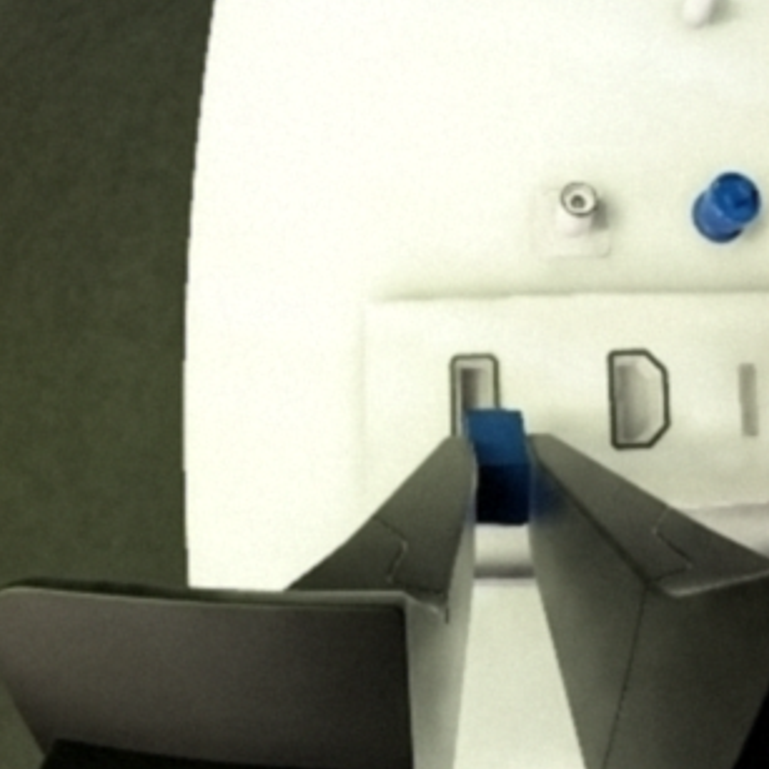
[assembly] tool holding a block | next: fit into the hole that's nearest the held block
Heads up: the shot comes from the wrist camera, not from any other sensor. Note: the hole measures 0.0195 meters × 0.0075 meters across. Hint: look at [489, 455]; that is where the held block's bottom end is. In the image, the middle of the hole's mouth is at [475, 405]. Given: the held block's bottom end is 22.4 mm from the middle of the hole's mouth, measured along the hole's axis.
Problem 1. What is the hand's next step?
Tilt the block's top 4° left and 13° up in the image, pivoting on its bottom. Move the block 3 mm left and 11 mm up in the image. Then guide it straight in.
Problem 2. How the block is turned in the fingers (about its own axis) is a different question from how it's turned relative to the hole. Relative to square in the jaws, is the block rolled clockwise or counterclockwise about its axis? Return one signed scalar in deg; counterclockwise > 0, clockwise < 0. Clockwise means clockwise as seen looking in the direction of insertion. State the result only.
0
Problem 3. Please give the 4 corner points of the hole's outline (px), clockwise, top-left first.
[457, 362], [490, 361], [493, 448], [459, 449]
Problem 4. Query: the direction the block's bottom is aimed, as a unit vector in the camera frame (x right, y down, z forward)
[0.02, -0.14, 0.99]
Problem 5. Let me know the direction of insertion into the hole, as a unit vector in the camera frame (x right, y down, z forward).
[0.09, 0.09, 0.99]
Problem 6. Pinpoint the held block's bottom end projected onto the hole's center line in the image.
[472, 397]
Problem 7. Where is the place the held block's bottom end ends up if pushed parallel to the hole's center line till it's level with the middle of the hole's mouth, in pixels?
[489, 454]
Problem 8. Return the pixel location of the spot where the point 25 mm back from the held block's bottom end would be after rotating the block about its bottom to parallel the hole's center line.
[488, 456]
